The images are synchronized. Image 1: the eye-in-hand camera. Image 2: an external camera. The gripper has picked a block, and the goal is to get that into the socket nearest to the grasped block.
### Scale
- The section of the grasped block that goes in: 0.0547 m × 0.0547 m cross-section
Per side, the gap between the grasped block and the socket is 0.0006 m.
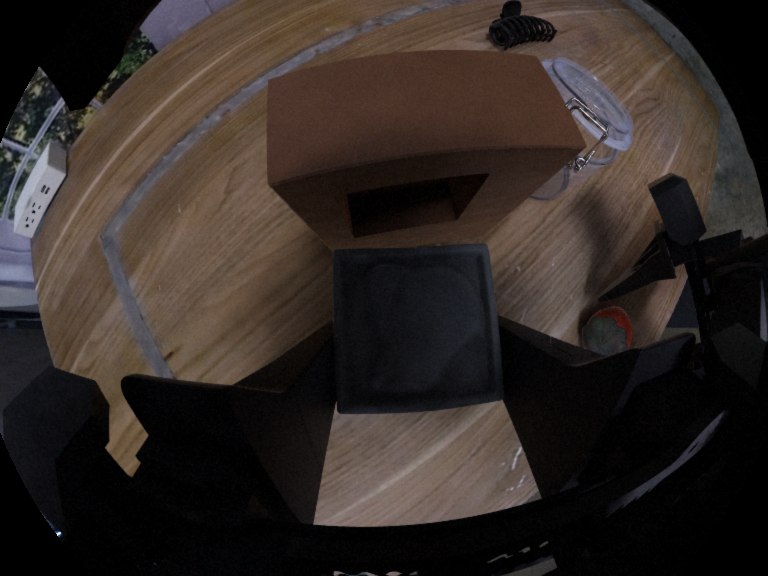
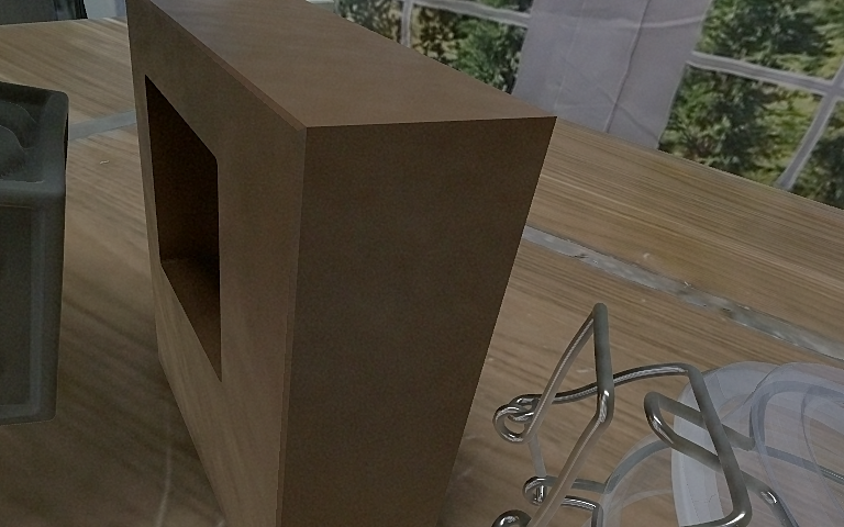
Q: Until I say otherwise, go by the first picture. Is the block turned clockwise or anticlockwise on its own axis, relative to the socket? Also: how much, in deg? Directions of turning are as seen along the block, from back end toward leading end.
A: 1° clockwise
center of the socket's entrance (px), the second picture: (181, 224)
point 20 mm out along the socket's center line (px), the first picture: (419, 254)
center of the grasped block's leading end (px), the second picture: (64, 247)
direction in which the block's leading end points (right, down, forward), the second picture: [0.84, 0.03, 0.54]
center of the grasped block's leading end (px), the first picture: (407, 268)
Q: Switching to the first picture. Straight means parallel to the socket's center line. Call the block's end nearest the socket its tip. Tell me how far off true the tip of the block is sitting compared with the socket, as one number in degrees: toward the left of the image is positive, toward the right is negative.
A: -6°
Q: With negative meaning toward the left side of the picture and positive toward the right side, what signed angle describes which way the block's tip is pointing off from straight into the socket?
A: +6°
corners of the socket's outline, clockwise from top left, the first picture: (333, 196), (490, 173), (457, 220), (354, 238)
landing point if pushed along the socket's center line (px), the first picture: (396, 216)
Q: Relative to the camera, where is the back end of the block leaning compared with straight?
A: Toward the camera
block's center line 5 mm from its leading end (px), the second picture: (37, 246)
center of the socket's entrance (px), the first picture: (410, 210)
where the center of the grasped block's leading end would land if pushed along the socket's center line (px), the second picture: (176, 231)
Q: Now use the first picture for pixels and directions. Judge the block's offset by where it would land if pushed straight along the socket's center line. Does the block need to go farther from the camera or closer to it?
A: Closer to the camera, by 4.5 mm.
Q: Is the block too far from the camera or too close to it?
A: Too far from the camera, by 4.5 mm.
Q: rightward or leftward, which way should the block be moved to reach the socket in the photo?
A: rightward
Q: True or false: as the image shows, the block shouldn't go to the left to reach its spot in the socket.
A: True
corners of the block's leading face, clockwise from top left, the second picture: (70, 91), (68, 192), (57, 423), (61, 280)
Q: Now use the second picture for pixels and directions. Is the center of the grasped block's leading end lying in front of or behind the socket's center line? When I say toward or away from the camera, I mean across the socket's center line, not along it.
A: behind
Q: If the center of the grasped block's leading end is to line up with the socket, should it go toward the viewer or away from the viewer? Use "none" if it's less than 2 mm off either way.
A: toward
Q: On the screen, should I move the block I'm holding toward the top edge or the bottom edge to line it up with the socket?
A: top
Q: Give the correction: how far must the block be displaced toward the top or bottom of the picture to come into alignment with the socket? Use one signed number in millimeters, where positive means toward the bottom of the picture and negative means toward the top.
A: -1.7 mm
